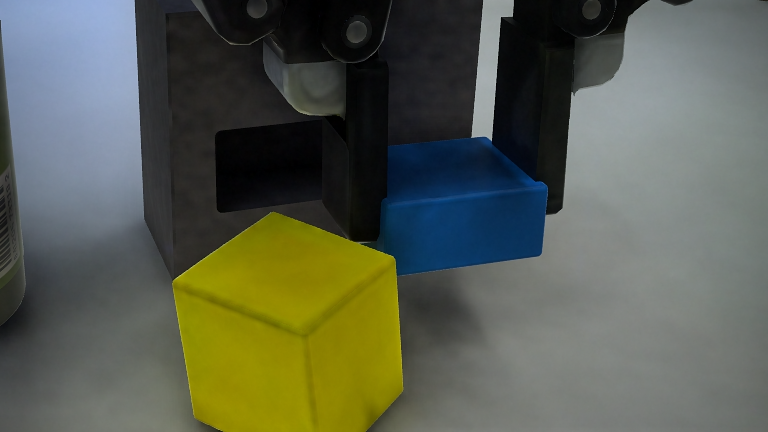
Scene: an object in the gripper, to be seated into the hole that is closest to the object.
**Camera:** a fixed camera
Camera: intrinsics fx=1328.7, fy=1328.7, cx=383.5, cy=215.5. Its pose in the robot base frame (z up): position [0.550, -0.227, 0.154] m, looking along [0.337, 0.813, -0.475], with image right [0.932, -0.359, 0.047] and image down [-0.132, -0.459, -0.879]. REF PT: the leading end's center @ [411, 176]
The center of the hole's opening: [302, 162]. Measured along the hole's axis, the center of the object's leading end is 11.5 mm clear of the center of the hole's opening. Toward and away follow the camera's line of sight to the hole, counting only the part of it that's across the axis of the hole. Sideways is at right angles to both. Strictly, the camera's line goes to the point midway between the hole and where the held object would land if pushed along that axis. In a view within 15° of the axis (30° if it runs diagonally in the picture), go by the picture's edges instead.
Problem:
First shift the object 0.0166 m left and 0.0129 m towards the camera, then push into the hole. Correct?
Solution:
No. Swing the object's tail end 2 degrees left and 3 degrees away from the camera, pivoting on its leading end. Then make that move, and push it straight in.

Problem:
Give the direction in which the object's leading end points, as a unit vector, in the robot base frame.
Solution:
[0.00, 1.00, -0.07]

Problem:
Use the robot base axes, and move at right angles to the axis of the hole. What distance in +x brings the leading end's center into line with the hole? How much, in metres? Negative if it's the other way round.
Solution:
-0.0210

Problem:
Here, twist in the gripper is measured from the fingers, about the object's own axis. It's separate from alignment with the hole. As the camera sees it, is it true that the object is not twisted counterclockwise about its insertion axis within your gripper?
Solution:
Yes

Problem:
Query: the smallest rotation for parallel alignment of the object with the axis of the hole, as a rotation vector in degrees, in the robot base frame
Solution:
[4, 0, 0]

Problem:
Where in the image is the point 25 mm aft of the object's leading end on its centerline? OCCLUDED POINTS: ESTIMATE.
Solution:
[459, 223]

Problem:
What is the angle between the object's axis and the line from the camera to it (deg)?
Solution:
32 degrees

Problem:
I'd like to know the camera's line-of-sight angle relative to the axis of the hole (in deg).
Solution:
32 degrees

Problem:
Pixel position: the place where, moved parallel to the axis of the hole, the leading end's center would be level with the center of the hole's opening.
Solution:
[392, 153]

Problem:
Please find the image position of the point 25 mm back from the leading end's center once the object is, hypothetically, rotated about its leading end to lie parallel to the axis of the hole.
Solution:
[458, 230]

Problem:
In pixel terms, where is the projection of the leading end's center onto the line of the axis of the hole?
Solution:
[319, 185]
